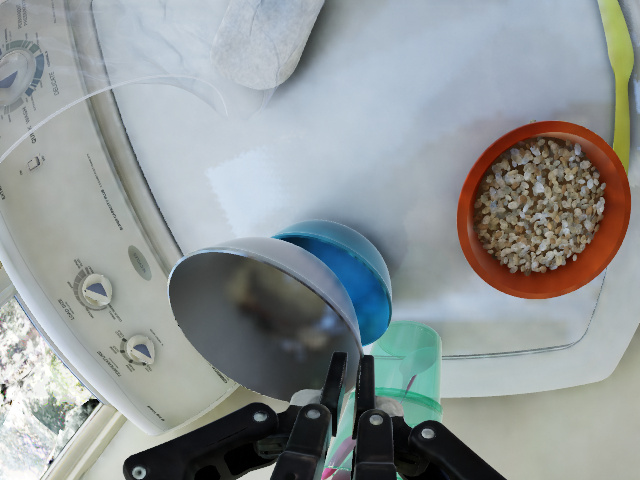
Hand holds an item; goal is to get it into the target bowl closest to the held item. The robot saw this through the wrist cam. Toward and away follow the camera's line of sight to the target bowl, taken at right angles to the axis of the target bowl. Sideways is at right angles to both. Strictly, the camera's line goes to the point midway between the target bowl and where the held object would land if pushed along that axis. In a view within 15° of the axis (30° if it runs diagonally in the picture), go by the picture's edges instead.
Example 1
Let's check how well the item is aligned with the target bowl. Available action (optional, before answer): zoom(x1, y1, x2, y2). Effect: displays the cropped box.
zoom(180, 140, 470, 430)
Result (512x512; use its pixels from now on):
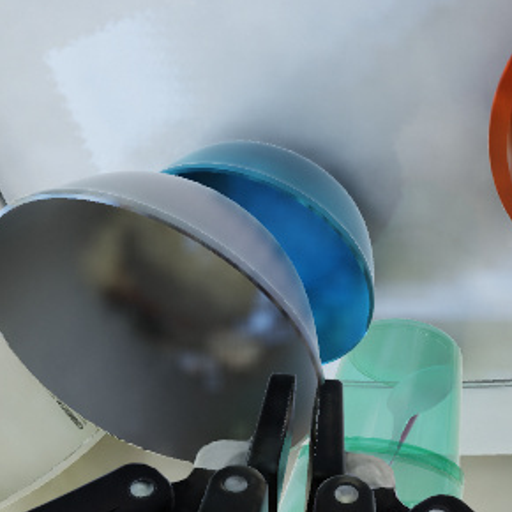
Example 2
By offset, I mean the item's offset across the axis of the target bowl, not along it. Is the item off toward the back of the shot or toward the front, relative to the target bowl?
Toward the front
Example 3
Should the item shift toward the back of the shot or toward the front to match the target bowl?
Toward the back
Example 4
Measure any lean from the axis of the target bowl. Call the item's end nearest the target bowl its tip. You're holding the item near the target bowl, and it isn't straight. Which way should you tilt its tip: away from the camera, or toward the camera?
toward
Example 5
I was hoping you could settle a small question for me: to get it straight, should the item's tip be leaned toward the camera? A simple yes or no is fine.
Yes
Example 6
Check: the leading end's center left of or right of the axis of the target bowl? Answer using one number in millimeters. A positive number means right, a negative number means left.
-20.3
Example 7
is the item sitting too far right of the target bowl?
no
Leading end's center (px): [188, 264]
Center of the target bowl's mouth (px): [237, 284]
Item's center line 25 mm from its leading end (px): [161, 306]
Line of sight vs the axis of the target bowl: 48.9°
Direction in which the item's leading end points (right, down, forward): [0.28, -0.45, 0.85]
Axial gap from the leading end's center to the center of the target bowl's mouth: 11.0 mm
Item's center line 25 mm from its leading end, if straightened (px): [158, 309]
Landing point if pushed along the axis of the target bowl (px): [200, 246]
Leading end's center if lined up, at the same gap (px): [227, 302]
